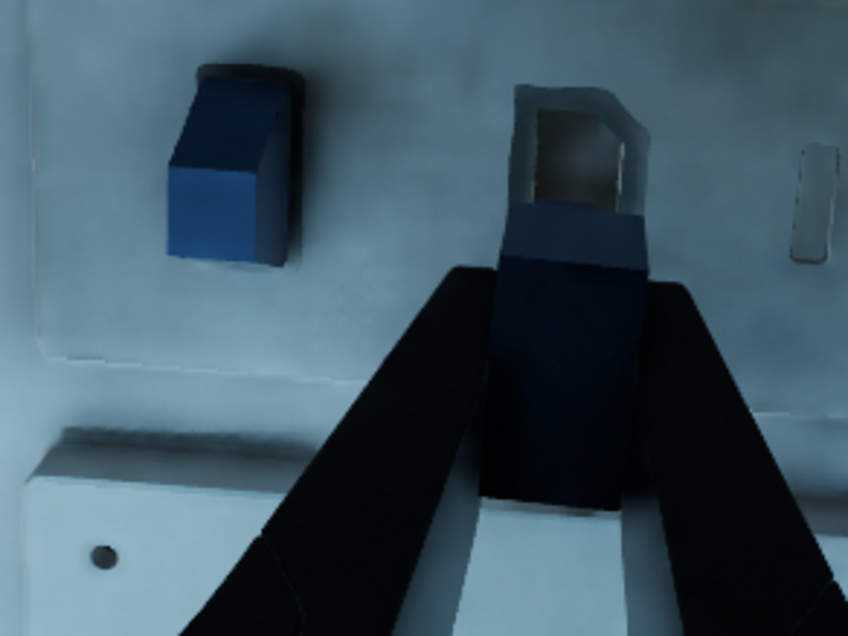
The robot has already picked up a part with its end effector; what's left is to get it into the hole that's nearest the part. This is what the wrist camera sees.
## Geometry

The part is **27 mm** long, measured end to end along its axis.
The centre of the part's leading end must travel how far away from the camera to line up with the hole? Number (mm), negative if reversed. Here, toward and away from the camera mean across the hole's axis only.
-1.8
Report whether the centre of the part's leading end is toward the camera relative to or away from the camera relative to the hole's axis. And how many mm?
1.8 mm away
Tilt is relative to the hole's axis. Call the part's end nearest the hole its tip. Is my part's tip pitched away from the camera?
Yes.
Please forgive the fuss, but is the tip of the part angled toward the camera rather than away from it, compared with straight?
No
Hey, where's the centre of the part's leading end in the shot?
(568, 282)
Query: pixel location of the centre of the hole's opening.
(576, 190)
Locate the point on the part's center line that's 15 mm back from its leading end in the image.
(564, 335)
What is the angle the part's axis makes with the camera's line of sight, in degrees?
18
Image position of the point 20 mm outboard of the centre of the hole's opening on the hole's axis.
(572, 249)
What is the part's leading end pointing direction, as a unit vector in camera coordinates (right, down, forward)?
[0.03, -0.22, 0.98]
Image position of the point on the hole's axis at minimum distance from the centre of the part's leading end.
(571, 265)
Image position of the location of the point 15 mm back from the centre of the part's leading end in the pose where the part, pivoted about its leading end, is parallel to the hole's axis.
(564, 343)
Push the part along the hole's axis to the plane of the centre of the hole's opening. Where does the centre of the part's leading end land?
(573, 205)
